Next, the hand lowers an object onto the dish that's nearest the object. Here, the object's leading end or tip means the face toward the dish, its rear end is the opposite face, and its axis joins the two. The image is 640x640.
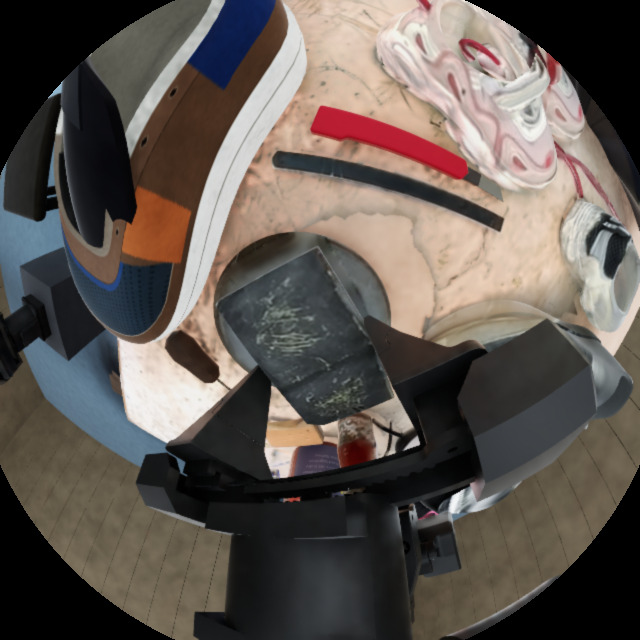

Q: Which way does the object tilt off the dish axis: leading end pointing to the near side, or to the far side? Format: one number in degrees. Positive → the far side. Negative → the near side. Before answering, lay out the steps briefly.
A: If it were straight, the object would be seen about 34° from end-on
It's seen about 31° from end-on
Its rear end leans 34 - 31 = 3° to the near side, so its leading end points to the far side
So: 3
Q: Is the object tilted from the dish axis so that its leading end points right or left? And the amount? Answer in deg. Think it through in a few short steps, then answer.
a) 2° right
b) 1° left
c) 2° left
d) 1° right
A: Leading end at (314, 346)
10 mm back along its center line: (312, 355)
If it were straight, that would be at (313, 356)
The difference has a component of 0.7 px left
At about 1.73 px/mm, that's 0.7 / 1.73 = 0.4 mm
Its rear end leans asin(0.4 / 10) = 2° that way, so its leading end points right
So: a
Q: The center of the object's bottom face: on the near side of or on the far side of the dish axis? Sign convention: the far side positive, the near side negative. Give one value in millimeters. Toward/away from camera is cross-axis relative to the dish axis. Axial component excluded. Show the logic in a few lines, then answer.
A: Leading end at (314, 346), dish at (298, 327)
Gap along the axis ≈ 31.2 mm
Pushed straight on, it lands at (317, 322)
Its miss has a component of 8.6 px to the near side
Scale that way ≈ 1.19 px/mm
Offset = 8.6 / 1.19 = 7.2 mm
So: -7.2
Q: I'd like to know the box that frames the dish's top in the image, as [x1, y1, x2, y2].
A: [214, 234, 389, 392]
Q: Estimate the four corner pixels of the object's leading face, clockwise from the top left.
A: (220, 298), (318, 237), (397, 386), (311, 418)
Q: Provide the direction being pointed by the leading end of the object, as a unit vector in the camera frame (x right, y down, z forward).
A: [0.08, -0.41, 0.91]
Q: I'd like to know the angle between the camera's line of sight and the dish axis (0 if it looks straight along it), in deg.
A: 31
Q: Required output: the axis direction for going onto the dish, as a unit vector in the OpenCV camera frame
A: [0.04, -0.46, 0.88]
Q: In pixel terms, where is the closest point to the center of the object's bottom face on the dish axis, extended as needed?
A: (292, 352)
